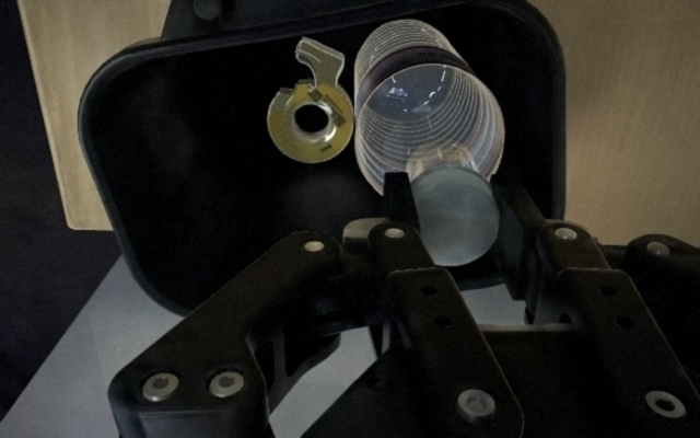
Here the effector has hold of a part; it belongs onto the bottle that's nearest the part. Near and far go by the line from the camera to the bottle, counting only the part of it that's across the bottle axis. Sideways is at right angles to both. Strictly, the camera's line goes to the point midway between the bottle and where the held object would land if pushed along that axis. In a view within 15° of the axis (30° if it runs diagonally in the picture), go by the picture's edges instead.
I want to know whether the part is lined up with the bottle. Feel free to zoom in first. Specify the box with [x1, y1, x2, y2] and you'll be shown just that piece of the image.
[370, 70, 580, 280]
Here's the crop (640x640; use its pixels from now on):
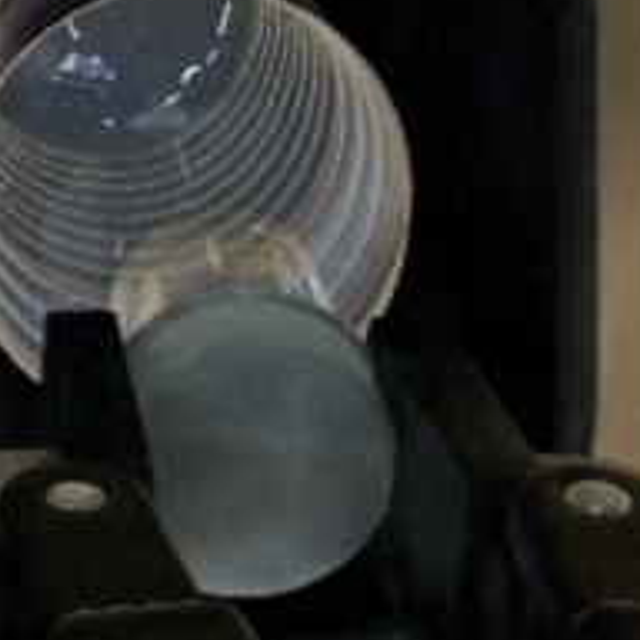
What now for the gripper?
Shift the part 2 mm right and 6 mm away from the camera. Then guide it straight on.
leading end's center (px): (236, 422)
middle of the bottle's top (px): (230, 352)
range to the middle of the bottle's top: 20.1 cm
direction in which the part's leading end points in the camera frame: [0.00, -0.47, 0.88]
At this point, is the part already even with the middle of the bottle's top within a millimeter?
no
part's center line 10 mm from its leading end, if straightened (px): (252, 469)
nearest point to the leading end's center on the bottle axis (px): (271, 467)
